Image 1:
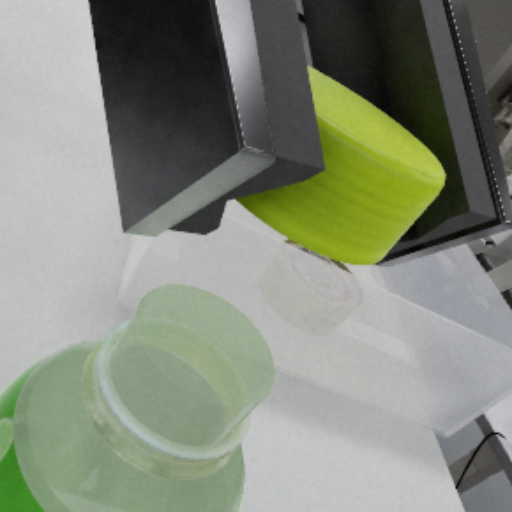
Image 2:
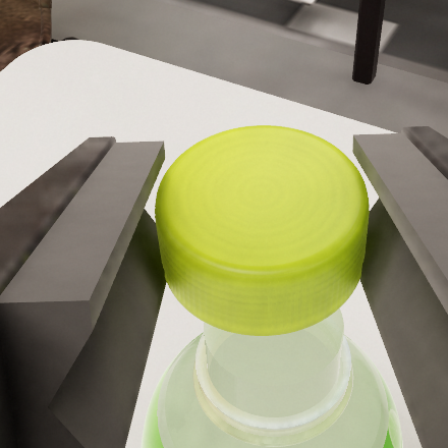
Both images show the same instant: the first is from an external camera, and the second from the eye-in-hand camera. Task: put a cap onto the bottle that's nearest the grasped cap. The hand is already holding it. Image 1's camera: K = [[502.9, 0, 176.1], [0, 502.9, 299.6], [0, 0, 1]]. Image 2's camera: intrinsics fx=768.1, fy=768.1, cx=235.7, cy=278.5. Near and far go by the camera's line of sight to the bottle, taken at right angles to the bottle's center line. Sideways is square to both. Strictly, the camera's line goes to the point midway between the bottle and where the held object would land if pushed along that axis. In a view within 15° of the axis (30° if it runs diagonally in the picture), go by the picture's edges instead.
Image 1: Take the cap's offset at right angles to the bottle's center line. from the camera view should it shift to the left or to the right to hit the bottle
to the right

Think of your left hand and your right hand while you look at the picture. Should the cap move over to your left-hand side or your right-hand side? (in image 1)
It should move over to the right-hand side.

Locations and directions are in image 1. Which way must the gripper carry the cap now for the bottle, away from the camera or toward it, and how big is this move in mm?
Toward the camera, 5 mm.

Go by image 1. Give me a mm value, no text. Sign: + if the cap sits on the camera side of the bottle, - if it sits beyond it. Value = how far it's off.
-5

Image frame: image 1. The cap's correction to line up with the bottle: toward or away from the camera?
Toward
